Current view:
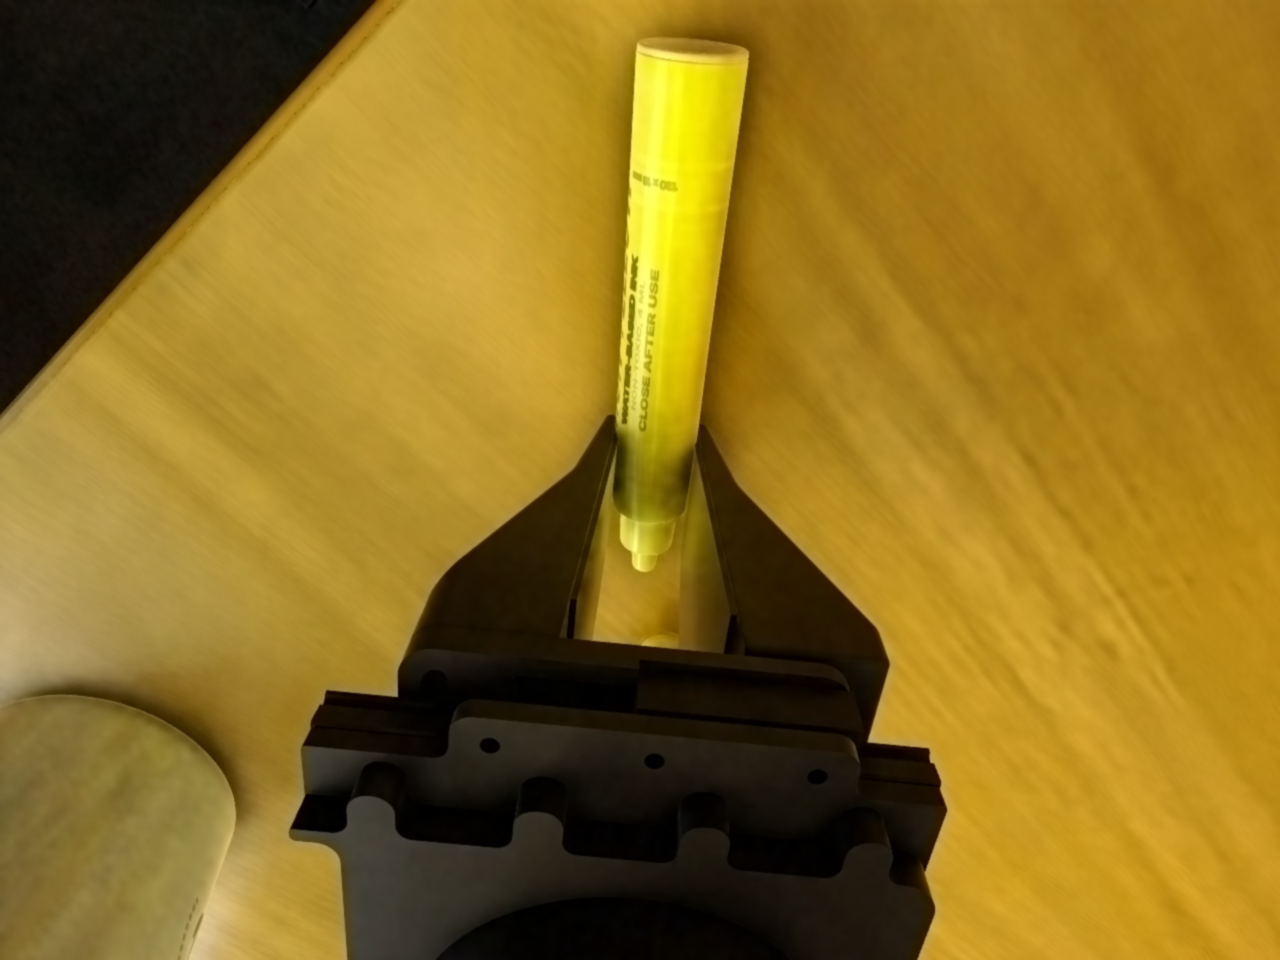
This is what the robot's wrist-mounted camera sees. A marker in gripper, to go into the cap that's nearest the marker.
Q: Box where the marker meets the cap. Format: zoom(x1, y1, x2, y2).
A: zoom(500, 500, 760, 760)
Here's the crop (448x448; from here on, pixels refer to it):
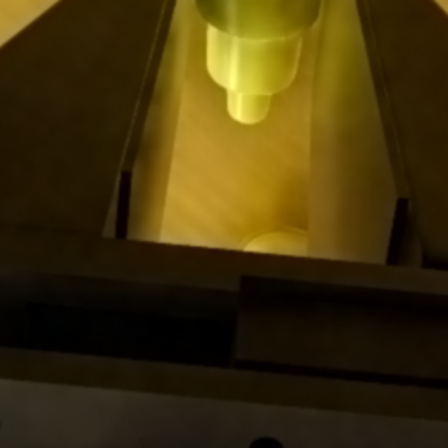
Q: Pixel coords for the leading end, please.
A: (246, 122)
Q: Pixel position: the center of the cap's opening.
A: (286, 262)
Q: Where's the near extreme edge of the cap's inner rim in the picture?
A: (282, 294)
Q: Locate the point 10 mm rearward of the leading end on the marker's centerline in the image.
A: (252, 62)
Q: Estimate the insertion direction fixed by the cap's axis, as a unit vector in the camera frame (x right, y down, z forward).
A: [-0.09, 0.84, 0.53]
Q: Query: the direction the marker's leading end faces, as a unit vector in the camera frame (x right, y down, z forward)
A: [-0.07, 0.84, 0.54]
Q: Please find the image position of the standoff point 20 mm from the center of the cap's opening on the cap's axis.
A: (301, 153)
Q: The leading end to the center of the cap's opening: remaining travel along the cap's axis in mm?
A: 26 mm
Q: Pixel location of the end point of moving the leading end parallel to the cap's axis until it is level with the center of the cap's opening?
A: (230, 266)
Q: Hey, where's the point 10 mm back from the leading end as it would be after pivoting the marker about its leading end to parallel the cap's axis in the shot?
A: (253, 61)
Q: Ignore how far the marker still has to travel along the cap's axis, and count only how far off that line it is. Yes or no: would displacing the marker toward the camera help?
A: No
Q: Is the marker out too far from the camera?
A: No
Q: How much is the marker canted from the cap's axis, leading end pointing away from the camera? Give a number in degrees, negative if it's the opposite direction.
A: 1
